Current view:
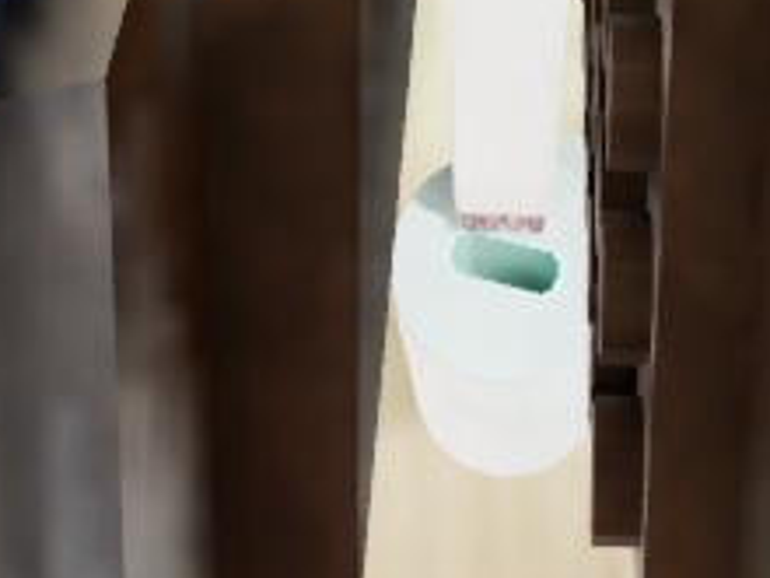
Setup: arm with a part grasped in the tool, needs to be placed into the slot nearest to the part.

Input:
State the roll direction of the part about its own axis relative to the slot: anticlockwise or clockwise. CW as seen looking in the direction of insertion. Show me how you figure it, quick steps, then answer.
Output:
Across its leading end, its midline runs from (460, 223) to (545, 225)
Matched to the slot, that would run from (461, 213) to (544, 234)
So it's rolled about 13° anticlockwise
So: anticlockwise
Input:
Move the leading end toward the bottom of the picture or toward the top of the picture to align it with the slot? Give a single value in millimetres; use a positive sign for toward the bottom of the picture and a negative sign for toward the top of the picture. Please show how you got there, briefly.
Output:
Leading end at (503, 224), slot at (504, 262)
Gap along the axis ≈ 2.7 mm
Pushed straight in, it lands at (503, 232)
Its miss has a component of 30.7 px toward the top of the picture
Scale that way ≈ 14.47 px/mm
Offset = 30.7 / 14.47 = 2.1 mm
So: 2.1
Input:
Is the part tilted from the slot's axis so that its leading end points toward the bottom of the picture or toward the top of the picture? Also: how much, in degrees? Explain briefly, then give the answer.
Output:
Leading end at (503, 224)
30 mm back along its center line: (506, 60)
If it were straight, that would be at (499, 118)
The difference has a component of 58.5 px toward the top of the picture
At about 16.66 px/mm, that's 58.5 / 16.66 = 3.5 mm
Its back end leans asin(3.5 / 30) = 7° that way, so its leading end points toward the bottom of the picture
So: down, 7°
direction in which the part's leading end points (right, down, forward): [-0.01, 0.50, 0.87]
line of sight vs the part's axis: 18°
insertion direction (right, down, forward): [0.00, 0.39, 0.92]
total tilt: 7°
